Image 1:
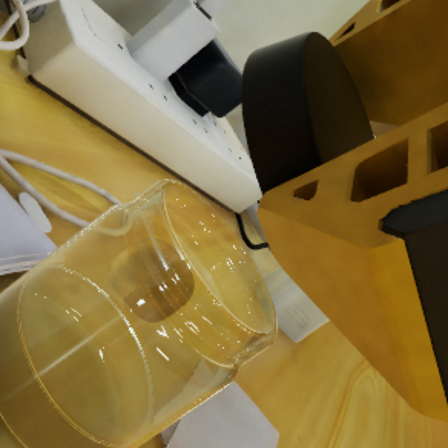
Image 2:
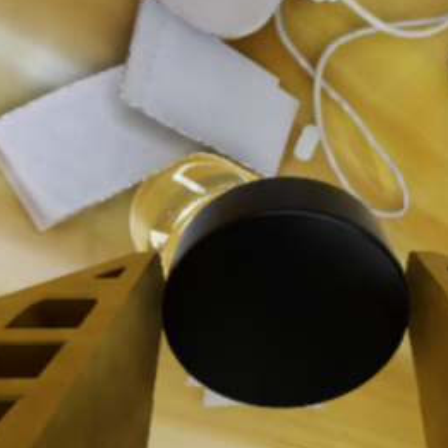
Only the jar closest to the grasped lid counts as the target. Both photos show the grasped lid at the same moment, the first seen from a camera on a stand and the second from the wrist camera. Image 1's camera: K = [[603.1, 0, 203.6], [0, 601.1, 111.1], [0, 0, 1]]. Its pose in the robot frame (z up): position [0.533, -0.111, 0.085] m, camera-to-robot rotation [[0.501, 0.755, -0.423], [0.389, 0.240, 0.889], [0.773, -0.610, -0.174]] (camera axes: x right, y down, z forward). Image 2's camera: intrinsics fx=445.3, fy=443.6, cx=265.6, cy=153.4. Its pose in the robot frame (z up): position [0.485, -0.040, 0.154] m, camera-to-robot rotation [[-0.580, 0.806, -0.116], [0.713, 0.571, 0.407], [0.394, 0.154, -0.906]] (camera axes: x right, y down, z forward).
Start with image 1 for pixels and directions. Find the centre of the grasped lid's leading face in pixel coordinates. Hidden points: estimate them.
(290, 156)
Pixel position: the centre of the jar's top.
(220, 254)
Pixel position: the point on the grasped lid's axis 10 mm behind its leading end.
(333, 145)
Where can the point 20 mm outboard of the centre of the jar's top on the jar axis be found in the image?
(288, 204)
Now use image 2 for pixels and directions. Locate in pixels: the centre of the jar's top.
(242, 267)
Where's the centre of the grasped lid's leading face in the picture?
(282, 275)
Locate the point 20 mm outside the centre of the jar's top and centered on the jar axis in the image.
(271, 299)
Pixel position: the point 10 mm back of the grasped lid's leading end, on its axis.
(285, 307)
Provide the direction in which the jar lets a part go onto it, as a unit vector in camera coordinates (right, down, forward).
[-0.39, -0.15, 0.91]
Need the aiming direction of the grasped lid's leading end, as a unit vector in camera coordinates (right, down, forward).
[-0.02, -0.40, 0.92]
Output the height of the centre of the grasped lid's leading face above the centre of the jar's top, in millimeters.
27.7 mm
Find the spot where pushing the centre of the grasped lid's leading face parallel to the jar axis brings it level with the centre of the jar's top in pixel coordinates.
(239, 235)
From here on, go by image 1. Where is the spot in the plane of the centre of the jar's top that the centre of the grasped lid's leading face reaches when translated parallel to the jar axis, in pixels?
(194, 228)
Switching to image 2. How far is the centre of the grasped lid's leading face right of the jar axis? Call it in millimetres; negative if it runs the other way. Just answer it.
-0.6
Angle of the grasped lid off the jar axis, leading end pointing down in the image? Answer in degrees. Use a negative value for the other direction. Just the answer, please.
-14
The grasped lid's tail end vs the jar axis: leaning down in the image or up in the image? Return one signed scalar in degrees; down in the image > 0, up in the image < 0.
14
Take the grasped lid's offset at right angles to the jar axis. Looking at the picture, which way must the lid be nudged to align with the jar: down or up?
Down
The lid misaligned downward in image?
No
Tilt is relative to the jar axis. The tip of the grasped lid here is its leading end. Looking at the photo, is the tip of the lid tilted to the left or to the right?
To the right.
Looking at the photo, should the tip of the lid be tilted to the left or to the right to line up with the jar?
To the left.
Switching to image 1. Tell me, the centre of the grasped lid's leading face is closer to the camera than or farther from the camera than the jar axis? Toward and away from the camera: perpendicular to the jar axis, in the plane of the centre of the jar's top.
closer
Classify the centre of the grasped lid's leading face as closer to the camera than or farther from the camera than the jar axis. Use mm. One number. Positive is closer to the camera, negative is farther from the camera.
4.4
